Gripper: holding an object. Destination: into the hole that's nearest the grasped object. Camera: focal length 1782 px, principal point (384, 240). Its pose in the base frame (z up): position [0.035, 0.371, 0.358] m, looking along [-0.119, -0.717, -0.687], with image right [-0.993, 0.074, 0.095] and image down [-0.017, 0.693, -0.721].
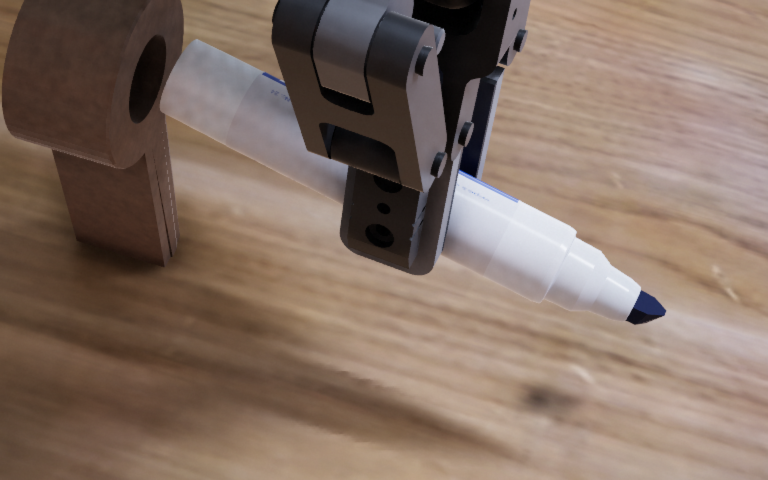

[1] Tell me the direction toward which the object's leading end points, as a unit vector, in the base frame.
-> [0.88, -0.43, 0.19]
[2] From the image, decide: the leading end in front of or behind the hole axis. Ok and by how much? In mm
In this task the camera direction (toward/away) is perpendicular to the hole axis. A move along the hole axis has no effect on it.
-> behind, 2.5 mm
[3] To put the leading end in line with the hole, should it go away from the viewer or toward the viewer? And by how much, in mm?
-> toward, 2.5 mm
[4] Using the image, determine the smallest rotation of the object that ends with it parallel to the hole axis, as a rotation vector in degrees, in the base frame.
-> [4, 10, 4]
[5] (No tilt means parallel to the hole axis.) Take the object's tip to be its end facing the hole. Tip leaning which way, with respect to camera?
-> Toward the camera.
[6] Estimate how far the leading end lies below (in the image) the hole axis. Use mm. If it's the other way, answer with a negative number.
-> -2.7
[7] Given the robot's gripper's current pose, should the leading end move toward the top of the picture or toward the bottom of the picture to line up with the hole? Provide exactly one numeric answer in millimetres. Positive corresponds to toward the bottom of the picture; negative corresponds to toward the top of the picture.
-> 2.7
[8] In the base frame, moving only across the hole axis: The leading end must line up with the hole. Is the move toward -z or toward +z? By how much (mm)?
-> -z, 0.4 mm
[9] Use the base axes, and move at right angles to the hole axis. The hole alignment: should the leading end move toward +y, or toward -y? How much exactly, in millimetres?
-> +y, 3.4 mm
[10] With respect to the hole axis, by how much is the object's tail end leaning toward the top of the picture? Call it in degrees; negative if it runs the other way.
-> -11
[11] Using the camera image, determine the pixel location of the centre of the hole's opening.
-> (147, 79)
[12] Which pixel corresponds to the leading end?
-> (178, 75)
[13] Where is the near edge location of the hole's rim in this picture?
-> (133, 75)
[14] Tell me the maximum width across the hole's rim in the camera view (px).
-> 92 px
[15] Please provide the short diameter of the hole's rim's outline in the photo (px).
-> 29 px
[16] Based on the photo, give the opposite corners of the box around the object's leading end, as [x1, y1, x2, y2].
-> [159, 38, 198, 111]
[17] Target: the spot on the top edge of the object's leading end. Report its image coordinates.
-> (196, 38)
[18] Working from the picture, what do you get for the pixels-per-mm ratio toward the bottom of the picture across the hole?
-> 4.5
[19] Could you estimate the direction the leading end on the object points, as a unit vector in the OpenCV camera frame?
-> [-0.89, -0.45, 0.07]
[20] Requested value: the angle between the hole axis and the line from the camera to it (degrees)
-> 72 degrees
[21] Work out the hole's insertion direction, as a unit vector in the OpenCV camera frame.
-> [-0.95, -0.28, 0.16]
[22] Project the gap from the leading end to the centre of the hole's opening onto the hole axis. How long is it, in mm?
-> 5.9 mm
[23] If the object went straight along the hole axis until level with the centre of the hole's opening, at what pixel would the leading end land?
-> (154, 68)
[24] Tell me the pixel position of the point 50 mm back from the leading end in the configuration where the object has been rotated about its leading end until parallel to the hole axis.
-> (391, 135)
